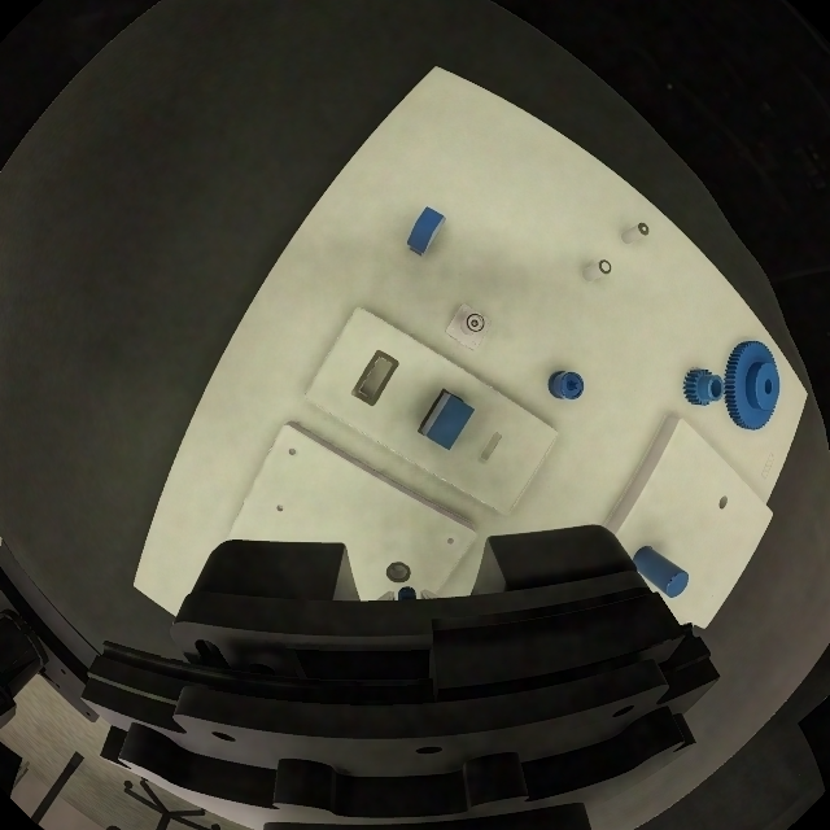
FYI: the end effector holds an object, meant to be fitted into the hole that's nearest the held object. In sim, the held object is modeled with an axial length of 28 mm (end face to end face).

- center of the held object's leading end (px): [406, 593]
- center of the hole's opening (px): [398, 572]
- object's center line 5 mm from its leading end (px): [407, 598]
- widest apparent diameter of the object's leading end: 18 px
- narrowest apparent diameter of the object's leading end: 15 px
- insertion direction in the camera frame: [-0.06, -0.10, 0.99]
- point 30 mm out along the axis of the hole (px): [399, 604]
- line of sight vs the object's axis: 26°
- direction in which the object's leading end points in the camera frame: [-0.05, 0.00, 1.00]
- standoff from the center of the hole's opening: 22.0 mm
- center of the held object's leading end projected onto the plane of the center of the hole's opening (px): [405, 571]
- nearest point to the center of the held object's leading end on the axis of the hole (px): [399, 595]

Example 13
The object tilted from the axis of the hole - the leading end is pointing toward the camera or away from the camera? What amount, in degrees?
Hard to tell from this view: probably between 3° toward and 29° away. A closer look or another angle would help.
